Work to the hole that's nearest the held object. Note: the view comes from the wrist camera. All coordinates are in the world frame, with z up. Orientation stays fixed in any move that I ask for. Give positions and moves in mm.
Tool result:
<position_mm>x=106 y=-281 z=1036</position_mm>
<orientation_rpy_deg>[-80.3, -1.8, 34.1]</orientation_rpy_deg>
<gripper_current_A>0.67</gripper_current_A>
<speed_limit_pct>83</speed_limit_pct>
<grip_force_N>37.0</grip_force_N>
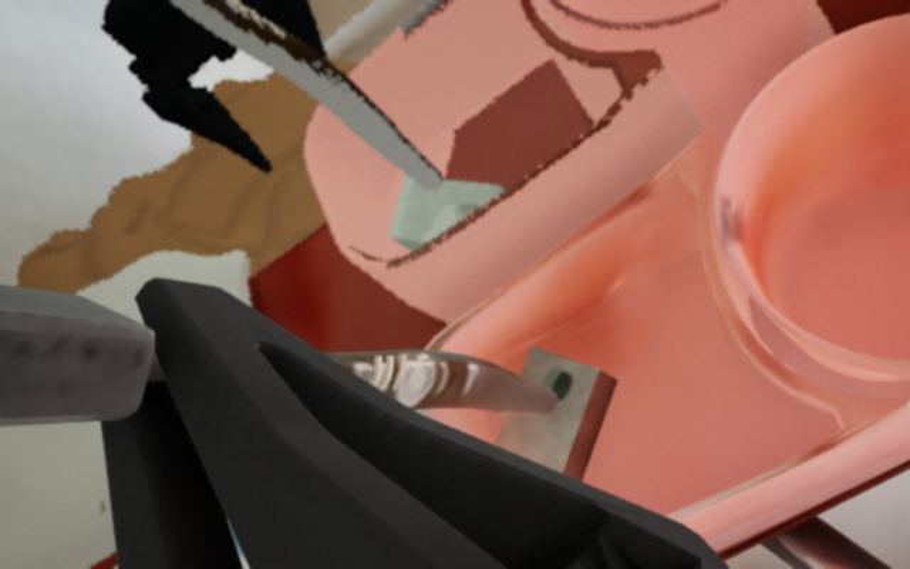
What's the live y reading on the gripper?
-281
